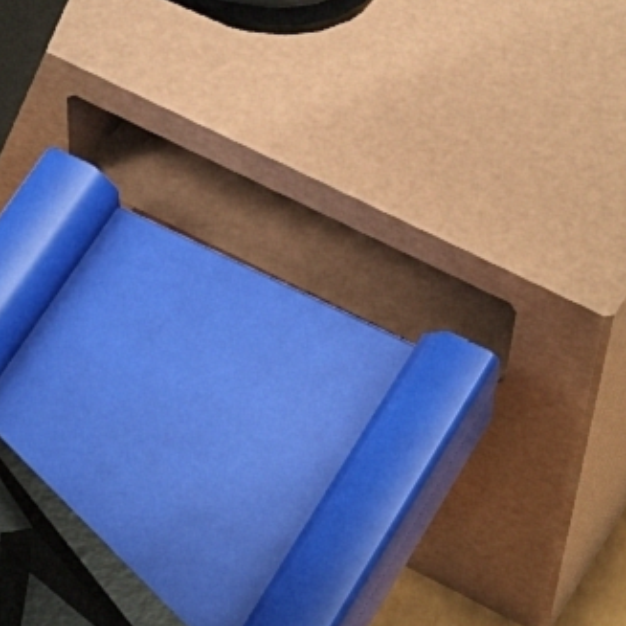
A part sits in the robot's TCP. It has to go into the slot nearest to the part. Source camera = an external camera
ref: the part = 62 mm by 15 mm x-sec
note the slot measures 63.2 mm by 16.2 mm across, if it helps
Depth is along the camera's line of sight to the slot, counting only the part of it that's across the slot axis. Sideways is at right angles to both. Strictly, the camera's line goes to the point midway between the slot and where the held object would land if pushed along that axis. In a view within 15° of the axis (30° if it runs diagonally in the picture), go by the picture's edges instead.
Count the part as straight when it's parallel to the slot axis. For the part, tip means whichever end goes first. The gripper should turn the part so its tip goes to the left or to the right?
So the tip goes to the right.
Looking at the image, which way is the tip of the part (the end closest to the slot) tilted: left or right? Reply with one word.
left
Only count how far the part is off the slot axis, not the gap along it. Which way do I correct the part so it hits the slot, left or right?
left
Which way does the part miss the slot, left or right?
right
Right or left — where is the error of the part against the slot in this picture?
Right
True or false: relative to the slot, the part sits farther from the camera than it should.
False
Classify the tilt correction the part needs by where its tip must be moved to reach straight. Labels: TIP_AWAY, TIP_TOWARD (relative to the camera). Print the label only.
TIP_AWAY
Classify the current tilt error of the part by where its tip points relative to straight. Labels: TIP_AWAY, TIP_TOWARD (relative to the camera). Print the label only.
TIP_TOWARD
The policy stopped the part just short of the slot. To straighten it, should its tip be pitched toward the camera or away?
Its tip should be pitched away from the camera.
